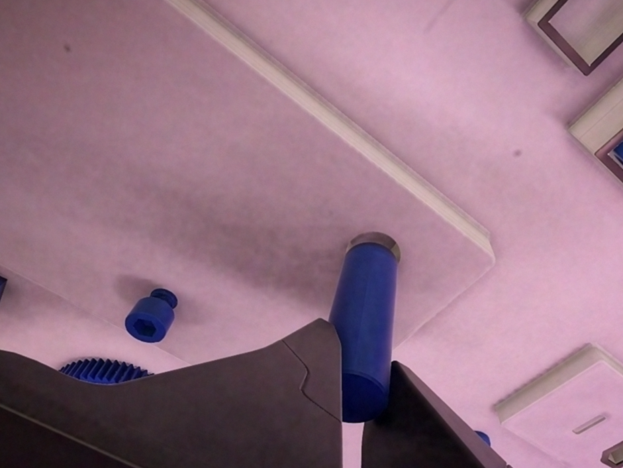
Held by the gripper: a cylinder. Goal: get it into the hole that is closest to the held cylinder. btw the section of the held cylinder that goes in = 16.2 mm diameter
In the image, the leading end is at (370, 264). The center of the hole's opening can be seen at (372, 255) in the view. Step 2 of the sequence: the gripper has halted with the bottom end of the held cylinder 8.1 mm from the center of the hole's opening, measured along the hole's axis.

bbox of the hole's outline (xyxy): [346, 232, 400, 278]
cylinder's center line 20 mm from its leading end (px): (363, 307)
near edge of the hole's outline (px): (373, 232)
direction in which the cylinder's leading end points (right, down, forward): [0.12, -0.55, 0.82]
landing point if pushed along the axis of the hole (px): (371, 250)
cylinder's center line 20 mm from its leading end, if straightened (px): (369, 307)
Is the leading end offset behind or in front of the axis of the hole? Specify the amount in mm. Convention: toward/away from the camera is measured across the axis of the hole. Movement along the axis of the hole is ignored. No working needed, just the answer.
2 mm in front
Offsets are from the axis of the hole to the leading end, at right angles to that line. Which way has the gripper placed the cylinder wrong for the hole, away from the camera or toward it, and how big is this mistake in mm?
Toward the camera, 2 mm.
